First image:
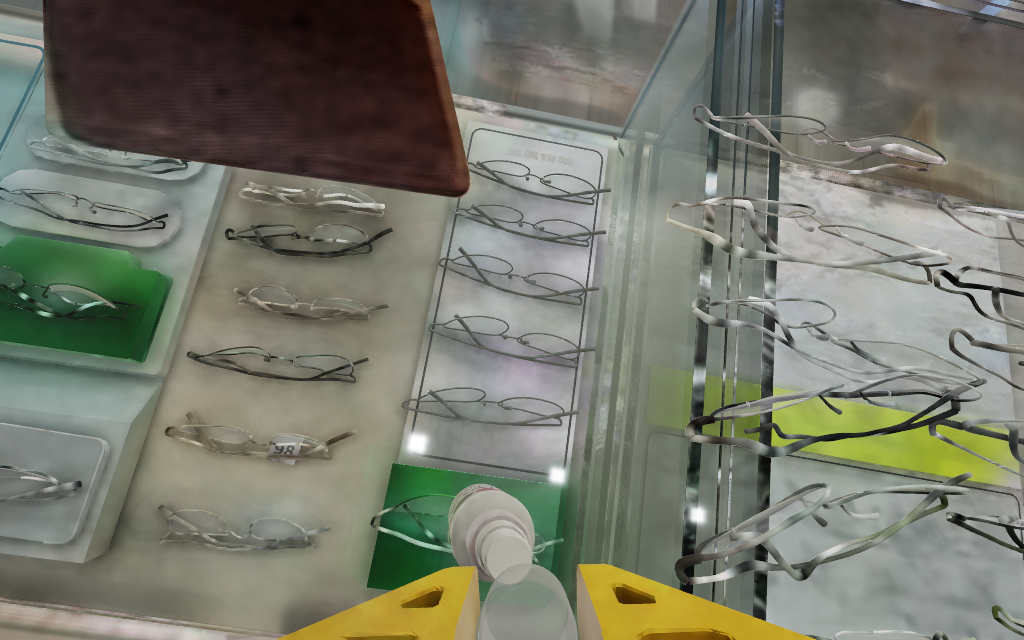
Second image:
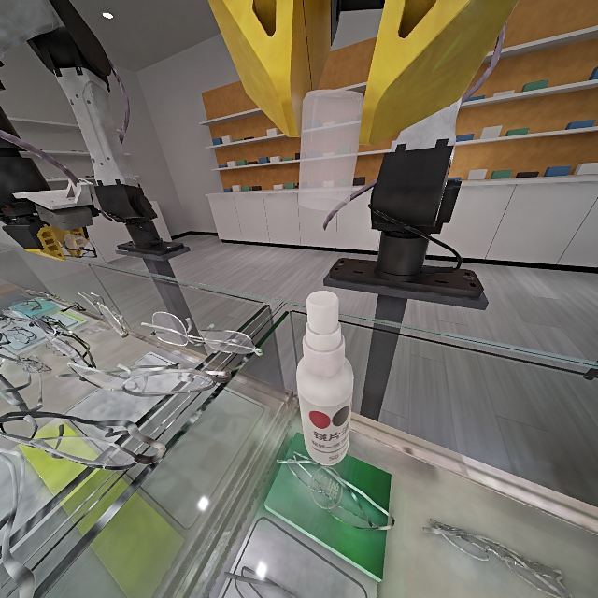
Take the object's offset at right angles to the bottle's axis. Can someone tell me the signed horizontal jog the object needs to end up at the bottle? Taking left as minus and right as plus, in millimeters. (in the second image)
-0.6 mm
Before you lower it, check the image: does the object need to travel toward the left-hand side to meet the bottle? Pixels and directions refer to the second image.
Yes
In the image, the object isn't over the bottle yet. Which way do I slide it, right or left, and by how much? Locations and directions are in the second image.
Left, 0.6 mm
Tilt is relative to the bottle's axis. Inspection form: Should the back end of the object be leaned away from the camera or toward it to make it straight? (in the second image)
The back end should be leaned 6° away from the camera.
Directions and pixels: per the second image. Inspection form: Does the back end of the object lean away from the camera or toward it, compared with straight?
The back end leans 6° toward the camera.
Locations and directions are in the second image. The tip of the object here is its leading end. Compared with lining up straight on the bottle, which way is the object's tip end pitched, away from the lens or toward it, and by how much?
Away from the lens, 6°
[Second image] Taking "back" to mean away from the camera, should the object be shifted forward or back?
forward
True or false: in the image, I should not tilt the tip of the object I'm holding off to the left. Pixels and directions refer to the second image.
True
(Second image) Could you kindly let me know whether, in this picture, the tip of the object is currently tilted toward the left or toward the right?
The tip is tilted toward the left.
